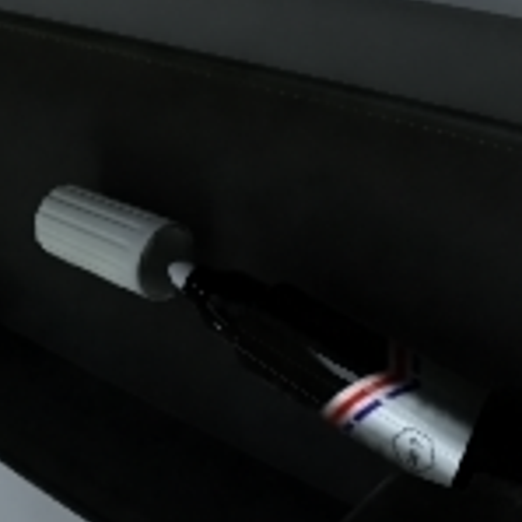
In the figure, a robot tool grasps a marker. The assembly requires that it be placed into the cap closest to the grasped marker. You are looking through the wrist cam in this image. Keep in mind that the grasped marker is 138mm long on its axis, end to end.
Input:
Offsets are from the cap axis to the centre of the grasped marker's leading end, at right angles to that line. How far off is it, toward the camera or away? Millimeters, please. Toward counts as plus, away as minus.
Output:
+1.7 mm
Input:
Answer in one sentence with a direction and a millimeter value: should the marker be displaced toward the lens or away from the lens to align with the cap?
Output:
It should be displaced 1.7 mm away from the lens.
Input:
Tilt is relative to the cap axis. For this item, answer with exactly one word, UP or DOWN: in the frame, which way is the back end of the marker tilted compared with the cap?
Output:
DOWN
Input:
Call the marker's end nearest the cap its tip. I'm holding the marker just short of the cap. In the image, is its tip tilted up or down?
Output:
Up
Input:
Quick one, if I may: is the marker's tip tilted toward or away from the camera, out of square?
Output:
Toward
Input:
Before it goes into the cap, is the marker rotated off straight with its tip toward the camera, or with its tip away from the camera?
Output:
It's rotated with its tip toward the camera.
